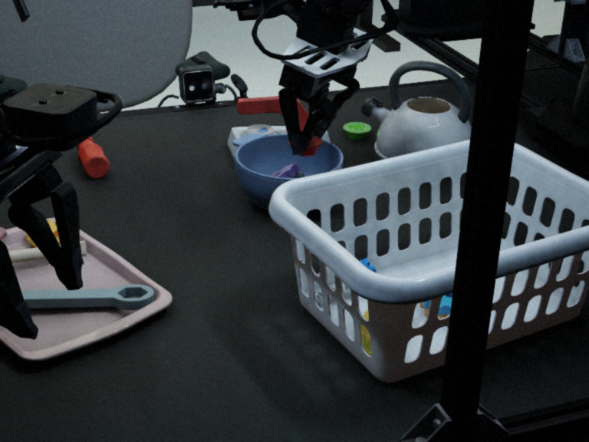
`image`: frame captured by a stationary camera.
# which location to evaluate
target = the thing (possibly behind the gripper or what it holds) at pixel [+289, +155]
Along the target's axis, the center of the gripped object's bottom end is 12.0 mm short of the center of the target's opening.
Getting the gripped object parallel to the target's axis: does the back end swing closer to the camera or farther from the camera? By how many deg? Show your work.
If it were straight, the gripped object would be seen about 66° from end-on
It's seen about 67° from end-on
Its back end leans 67 - 66 = 1° farther from the camera, so its lower end points closer to the camera
=> Closer, 1 degree
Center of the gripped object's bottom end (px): (305, 151)
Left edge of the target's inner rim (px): (237, 154)
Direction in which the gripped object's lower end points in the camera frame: [0.00, 0.89, 0.46]
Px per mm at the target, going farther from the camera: 0.4
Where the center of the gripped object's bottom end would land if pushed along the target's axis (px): (305, 161)
